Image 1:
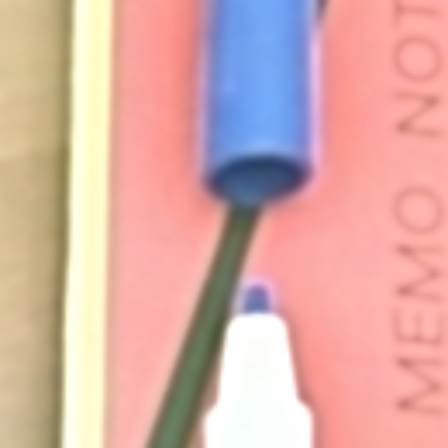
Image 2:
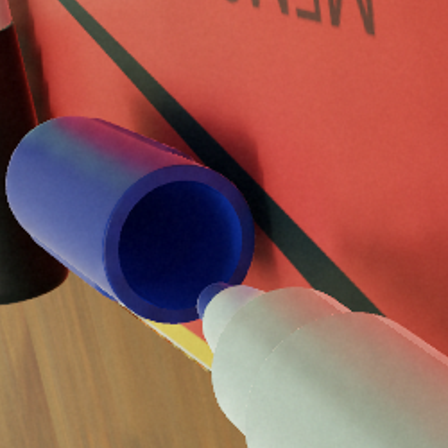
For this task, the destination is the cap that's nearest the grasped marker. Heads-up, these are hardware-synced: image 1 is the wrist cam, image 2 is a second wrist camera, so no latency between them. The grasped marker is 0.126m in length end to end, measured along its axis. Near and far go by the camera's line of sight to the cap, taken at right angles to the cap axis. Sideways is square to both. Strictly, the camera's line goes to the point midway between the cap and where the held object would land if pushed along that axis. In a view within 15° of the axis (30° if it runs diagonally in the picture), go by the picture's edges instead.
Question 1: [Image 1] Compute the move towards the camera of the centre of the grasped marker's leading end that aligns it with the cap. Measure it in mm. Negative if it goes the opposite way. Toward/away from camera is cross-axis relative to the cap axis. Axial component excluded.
-3.2
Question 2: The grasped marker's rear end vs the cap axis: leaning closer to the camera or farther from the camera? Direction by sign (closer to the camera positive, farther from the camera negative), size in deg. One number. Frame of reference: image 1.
5
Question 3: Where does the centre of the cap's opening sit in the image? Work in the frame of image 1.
(257,179)
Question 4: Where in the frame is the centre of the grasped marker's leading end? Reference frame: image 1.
(256,285)
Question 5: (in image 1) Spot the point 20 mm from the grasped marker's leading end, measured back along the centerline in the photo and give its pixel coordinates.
(257,435)
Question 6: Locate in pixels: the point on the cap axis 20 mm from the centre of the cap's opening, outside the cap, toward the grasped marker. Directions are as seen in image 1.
(255,327)
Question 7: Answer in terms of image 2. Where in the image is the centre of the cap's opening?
(181,245)
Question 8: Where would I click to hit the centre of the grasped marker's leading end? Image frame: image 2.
(215,301)
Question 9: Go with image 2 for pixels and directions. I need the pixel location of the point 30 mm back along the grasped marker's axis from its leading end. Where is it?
(347,415)
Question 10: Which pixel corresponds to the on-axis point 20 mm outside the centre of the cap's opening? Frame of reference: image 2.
(269,297)
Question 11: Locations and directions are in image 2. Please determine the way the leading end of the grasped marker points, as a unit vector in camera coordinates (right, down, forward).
[-0.34, -0.24, 0.91]
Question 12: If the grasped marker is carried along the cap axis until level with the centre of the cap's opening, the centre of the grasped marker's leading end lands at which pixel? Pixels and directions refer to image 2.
(150,260)
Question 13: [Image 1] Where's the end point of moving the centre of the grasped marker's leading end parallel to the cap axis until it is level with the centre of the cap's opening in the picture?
(257,167)
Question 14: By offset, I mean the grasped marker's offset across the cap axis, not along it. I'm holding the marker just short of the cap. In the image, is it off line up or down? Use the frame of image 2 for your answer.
down
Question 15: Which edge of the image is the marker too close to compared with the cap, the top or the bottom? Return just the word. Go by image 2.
bottom
